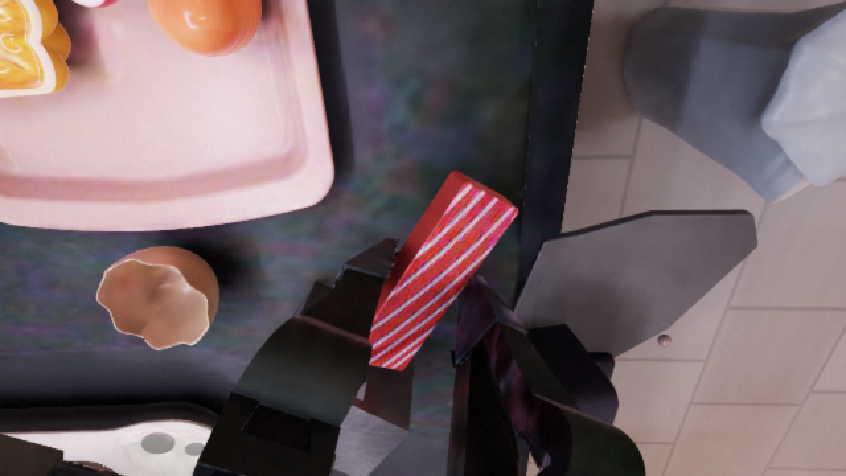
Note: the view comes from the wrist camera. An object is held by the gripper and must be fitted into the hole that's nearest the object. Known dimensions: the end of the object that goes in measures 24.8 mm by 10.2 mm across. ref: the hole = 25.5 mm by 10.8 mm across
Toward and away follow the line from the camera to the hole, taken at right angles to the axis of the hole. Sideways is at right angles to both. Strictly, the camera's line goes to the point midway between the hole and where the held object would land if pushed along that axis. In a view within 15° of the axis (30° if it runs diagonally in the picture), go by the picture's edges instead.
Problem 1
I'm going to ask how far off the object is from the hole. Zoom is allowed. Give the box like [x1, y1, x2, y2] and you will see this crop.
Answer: [190, 116, 550, 476]
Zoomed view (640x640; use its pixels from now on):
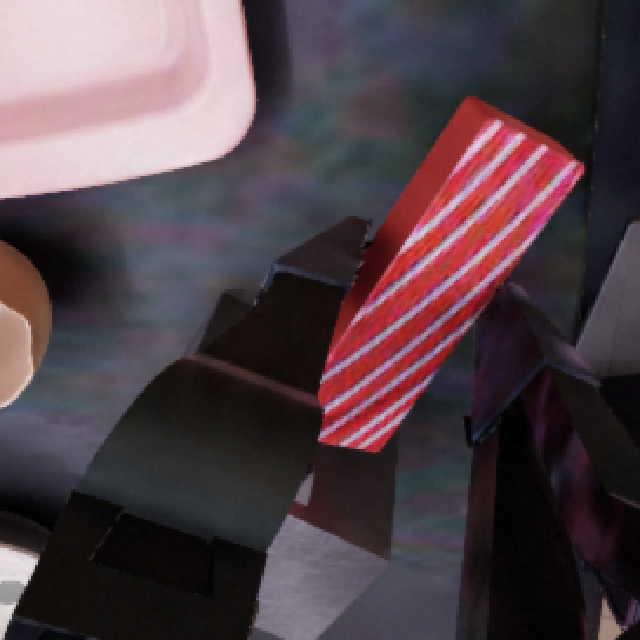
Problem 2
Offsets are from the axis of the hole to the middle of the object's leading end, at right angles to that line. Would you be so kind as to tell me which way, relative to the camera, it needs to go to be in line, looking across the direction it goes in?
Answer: Toward the camera
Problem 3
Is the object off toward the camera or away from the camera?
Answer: away from the camera
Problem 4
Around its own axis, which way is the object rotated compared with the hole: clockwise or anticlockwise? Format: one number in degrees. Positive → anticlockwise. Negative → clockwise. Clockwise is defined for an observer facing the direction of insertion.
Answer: 22
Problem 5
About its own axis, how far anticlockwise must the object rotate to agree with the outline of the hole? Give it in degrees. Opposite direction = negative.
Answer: -22
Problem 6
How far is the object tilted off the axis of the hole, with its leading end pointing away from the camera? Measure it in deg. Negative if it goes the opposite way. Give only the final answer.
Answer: -8
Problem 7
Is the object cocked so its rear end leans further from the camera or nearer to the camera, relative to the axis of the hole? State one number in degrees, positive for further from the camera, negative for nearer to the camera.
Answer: 8
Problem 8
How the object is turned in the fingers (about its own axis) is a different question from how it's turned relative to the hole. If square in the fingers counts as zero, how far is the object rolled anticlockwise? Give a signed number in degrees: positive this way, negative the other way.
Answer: 19
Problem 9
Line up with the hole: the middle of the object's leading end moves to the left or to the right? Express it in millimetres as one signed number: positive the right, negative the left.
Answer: -6.3
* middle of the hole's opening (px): (258, 460)
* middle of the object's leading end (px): (323, 427)
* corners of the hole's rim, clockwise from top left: (210, 415), (315, 466), (307, 506), (195, 454)
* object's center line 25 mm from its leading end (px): (386, 336)
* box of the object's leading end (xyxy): [266, 398, 378, 454]
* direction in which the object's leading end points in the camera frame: [-0.53, 0.80, 0.29]
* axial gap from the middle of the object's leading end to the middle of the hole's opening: 12.6 mm
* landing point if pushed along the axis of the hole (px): (294, 463)
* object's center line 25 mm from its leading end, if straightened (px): (386, 348)
